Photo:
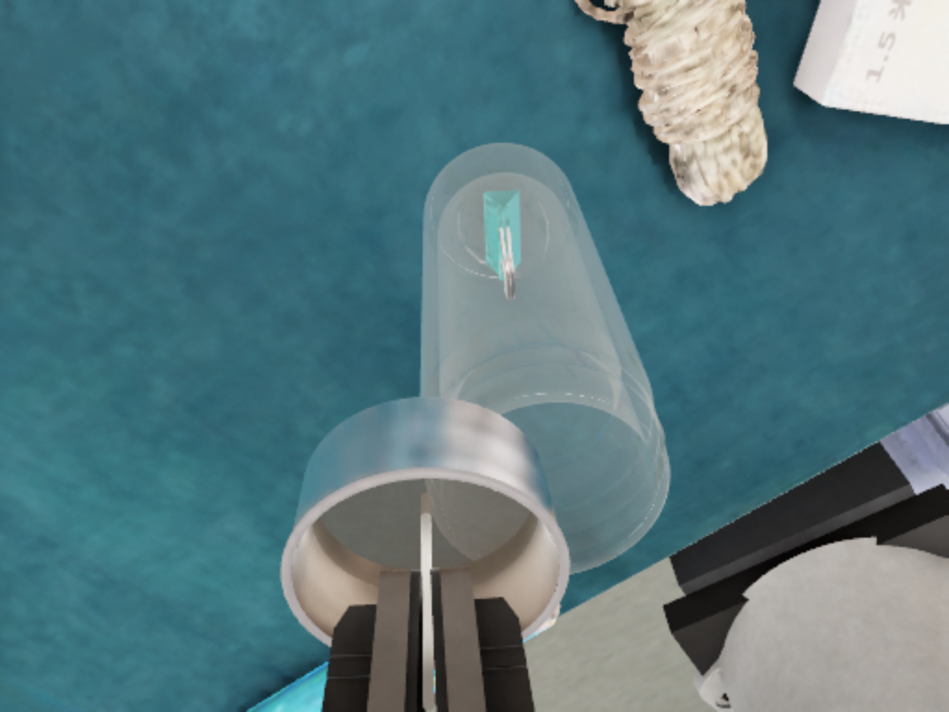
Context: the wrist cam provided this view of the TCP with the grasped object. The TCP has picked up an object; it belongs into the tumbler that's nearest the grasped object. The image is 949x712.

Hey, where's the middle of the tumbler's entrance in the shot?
[549, 492]
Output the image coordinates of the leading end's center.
[425, 493]
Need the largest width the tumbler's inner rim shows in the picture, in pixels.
216 px
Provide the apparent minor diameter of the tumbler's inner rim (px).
164 px
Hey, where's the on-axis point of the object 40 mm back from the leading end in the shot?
[428, 669]
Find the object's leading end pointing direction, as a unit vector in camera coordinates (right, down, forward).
[-0.06, -0.55, 0.83]
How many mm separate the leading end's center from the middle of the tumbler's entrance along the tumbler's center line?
35.9 mm
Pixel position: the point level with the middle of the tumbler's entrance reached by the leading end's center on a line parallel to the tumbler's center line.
[426, 391]
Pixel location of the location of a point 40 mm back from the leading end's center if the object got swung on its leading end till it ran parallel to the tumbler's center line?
[424, 662]
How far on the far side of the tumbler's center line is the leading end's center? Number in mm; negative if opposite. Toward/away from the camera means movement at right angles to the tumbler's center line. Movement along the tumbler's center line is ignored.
-33.8
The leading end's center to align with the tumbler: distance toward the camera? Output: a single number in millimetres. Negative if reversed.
-33.8
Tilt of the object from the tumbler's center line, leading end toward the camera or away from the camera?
toward
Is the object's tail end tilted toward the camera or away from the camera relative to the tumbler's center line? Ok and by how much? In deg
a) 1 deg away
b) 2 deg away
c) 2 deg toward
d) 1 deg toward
b
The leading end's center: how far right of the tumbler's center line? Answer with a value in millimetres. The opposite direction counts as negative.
-27.3
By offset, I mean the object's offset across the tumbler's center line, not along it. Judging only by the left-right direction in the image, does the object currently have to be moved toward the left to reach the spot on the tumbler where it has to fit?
No
